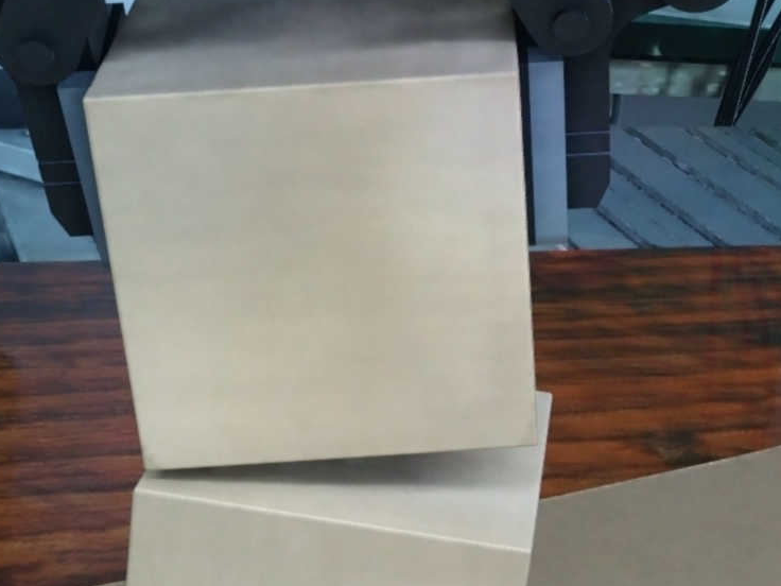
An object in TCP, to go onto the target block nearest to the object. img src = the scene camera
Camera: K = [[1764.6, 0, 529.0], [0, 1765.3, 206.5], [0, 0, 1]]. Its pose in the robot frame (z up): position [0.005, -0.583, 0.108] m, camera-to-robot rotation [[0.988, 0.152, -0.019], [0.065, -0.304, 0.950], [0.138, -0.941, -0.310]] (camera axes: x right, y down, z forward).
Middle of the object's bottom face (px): [352, 362]
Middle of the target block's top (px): [362, 436]
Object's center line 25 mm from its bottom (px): [337, 226]
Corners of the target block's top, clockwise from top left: [221, 340], [554, 391], [533, 553], [130, 489]
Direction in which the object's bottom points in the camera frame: [0.05, 0.90, 0.43]
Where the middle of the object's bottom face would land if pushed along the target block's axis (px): [345, 420]
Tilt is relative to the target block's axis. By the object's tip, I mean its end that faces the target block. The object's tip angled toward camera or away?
away
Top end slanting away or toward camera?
toward
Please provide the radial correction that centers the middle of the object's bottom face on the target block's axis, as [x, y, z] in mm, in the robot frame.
[3.6, -4.6, 0.0]
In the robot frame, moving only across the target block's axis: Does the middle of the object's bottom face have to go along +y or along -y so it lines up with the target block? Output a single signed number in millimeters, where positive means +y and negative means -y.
-5
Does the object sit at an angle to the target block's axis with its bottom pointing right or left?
Right
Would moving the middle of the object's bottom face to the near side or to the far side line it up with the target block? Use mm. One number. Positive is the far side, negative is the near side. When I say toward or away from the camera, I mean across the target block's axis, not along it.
-5
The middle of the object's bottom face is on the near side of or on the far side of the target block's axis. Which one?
Far side
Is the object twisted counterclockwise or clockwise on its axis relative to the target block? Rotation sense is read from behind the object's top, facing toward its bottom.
Counterclockwise
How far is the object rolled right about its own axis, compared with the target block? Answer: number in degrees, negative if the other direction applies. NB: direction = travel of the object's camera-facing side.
+6
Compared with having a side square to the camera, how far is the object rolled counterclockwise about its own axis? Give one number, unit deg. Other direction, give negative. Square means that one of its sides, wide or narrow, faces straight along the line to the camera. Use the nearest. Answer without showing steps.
-6
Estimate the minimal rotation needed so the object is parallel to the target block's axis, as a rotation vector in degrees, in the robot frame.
[-8, 10, 0]
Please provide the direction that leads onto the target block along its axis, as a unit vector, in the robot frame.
[0.00, 0.00, -1.00]
